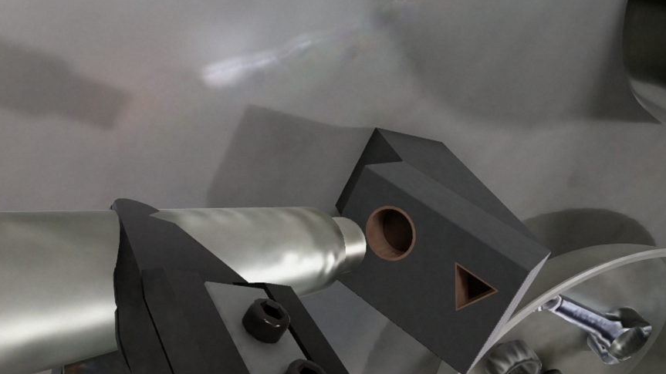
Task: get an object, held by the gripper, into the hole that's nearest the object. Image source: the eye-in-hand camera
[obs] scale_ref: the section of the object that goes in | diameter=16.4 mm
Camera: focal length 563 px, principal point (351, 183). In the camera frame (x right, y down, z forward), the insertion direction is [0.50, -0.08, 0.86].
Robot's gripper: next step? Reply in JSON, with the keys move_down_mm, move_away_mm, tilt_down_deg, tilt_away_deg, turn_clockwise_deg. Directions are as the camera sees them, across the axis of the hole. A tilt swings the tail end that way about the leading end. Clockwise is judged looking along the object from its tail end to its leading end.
{"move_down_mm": 1.5, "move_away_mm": 1.7, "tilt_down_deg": 5, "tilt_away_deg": 5, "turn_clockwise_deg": 0}
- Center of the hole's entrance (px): (390, 233)
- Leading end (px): (340, 245)
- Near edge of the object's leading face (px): (364, 237)
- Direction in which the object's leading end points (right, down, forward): [0.45, 0.03, 0.89]
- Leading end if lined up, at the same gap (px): (337, 251)
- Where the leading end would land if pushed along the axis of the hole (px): (392, 227)
